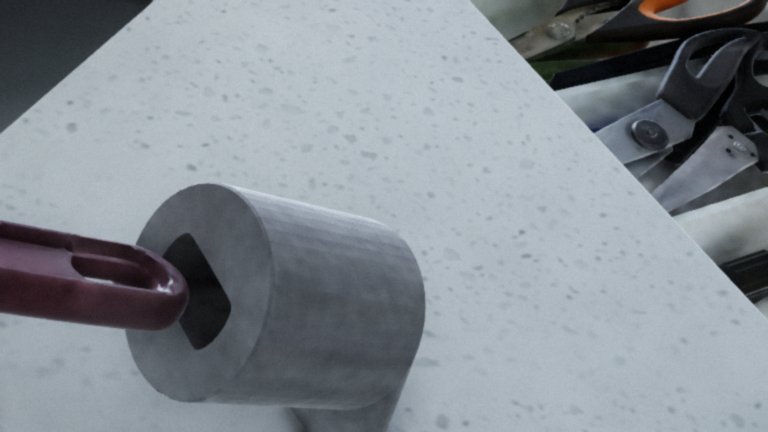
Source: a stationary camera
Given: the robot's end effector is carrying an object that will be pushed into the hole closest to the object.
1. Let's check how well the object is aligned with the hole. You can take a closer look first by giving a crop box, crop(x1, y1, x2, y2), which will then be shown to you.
crop(20, 150, 280, 410)
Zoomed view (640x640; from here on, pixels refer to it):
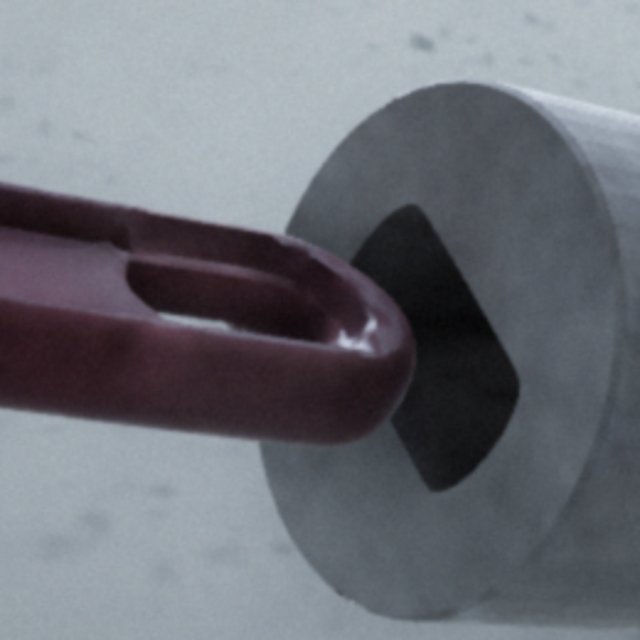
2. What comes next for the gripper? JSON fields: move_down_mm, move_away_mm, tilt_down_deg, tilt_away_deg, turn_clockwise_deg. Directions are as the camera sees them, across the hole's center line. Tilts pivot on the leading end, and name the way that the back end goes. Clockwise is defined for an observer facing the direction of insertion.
{"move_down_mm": -1.2, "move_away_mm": -1.2, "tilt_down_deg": 1, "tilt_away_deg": 0, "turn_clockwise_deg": 8}
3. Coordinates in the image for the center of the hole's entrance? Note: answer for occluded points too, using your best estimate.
(424, 345)
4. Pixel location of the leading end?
(388, 355)
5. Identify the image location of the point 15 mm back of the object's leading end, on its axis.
(232, 330)
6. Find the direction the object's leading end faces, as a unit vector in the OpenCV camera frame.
[0.64, 0.17, 0.75]
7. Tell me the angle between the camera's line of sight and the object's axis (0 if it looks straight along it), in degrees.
50
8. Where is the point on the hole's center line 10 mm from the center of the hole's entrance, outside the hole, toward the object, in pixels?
(323, 330)
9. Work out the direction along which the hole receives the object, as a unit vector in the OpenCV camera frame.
[0.63, 0.16, 0.76]
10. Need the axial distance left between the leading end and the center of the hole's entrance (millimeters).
2.3
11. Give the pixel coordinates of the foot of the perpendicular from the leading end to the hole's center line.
(401, 341)
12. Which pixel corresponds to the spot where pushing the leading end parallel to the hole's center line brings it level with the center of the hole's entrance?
(411, 358)
